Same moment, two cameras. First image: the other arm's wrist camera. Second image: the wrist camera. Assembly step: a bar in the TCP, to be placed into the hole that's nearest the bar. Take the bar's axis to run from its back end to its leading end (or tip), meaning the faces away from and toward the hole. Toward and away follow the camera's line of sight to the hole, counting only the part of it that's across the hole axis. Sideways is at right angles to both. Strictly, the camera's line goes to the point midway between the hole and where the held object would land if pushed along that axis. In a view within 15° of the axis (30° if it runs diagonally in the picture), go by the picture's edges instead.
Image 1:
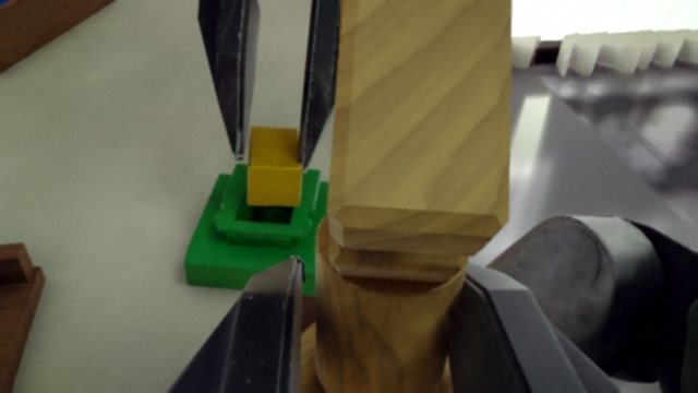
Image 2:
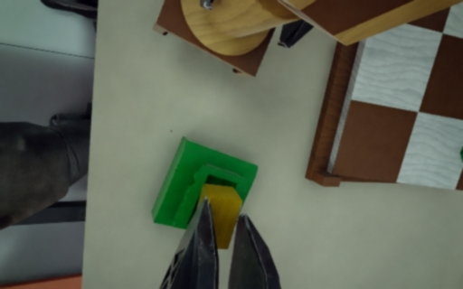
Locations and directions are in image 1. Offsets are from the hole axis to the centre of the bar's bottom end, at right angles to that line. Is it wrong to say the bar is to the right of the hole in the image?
No
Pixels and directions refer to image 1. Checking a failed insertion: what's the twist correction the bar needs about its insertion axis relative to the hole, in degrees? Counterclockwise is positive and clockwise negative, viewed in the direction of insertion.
-10°
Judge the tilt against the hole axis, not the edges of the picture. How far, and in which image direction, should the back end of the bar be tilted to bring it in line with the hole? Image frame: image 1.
5° to the left
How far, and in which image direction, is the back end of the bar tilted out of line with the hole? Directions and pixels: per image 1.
5° to the right
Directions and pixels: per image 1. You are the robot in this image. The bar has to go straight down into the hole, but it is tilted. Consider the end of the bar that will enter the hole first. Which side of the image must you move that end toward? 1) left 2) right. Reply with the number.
2
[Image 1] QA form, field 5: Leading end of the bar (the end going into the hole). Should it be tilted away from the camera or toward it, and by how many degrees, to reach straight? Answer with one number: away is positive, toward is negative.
3°
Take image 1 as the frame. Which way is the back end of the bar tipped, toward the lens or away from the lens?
Away from the lens
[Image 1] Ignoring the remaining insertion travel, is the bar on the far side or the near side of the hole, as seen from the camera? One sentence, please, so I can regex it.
It is on the far side.
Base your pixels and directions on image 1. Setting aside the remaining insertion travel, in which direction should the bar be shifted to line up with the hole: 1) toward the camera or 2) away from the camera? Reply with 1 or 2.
1
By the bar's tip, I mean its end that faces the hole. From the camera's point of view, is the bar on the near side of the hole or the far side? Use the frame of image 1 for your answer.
The far side.
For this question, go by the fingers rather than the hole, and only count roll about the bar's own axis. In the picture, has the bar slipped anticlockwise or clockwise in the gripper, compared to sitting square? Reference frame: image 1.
anticlockwise
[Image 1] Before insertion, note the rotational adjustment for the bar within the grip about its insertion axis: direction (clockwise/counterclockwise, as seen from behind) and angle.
Clockwise, 8°
